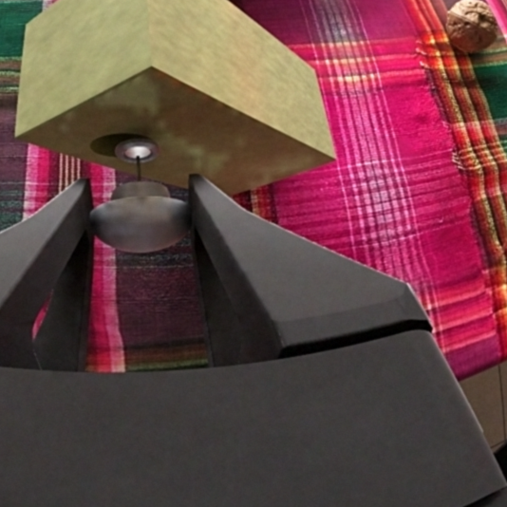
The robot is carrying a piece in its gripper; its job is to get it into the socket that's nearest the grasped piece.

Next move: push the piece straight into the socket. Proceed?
No. Tilt the piece's rear end 5 deg farther from the camera, pivoting on its leading end. Move the piece 4 mm left and 7 mm farther from the camera. Then push it straight in.
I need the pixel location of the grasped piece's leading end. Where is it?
(137, 145)
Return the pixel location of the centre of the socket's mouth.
(122, 146)
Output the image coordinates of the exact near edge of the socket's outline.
(121, 133)
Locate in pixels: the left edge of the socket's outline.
(89, 146)
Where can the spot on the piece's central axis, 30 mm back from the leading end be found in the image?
(143, 249)
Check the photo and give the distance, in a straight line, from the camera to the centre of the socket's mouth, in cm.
13.9 cm
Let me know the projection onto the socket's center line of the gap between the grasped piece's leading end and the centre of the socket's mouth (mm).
3 mm
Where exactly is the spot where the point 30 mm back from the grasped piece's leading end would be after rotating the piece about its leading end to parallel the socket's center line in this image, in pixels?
(142, 251)
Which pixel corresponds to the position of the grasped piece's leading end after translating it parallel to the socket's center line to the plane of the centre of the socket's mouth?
(136, 137)
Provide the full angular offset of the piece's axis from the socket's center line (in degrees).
5 deg
